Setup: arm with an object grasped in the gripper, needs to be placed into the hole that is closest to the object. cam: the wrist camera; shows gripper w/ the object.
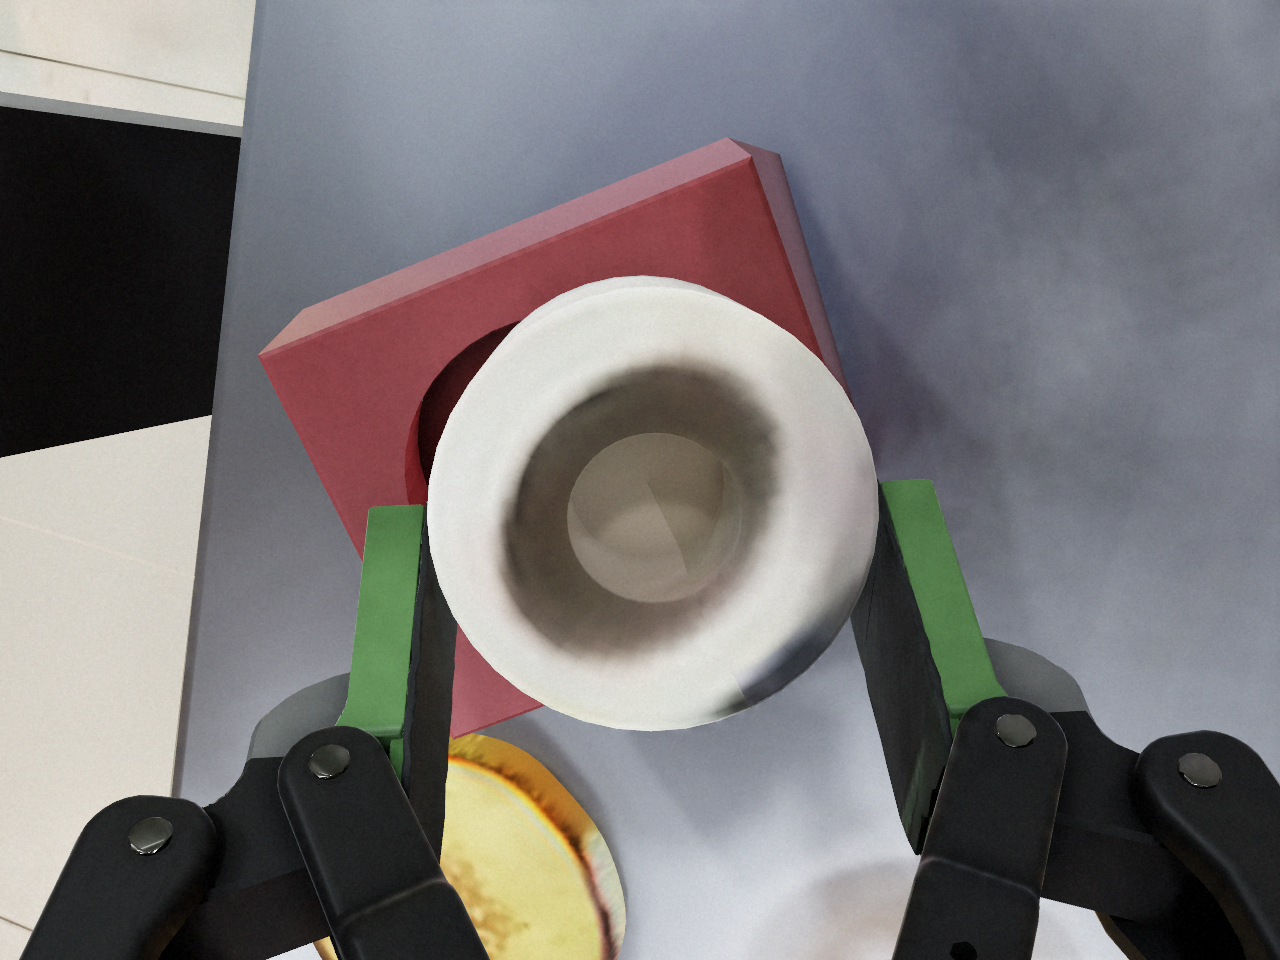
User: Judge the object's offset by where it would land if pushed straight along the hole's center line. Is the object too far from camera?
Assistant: No
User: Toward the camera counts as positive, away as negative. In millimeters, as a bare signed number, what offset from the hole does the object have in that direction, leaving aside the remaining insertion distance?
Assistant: 13
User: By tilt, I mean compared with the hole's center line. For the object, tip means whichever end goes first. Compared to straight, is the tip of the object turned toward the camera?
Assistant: No
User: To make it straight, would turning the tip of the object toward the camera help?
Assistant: Yes
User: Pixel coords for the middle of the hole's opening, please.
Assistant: (570, 475)
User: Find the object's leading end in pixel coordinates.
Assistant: (640, 455)
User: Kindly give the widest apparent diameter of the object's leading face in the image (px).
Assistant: 355
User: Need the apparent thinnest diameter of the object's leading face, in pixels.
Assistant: 347
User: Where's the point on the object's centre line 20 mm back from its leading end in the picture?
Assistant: (645, 478)
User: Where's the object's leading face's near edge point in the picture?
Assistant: (633, 275)
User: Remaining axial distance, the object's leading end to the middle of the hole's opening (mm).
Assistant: 28 mm
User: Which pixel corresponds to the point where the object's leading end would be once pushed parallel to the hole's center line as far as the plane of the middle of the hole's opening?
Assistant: (634, 407)
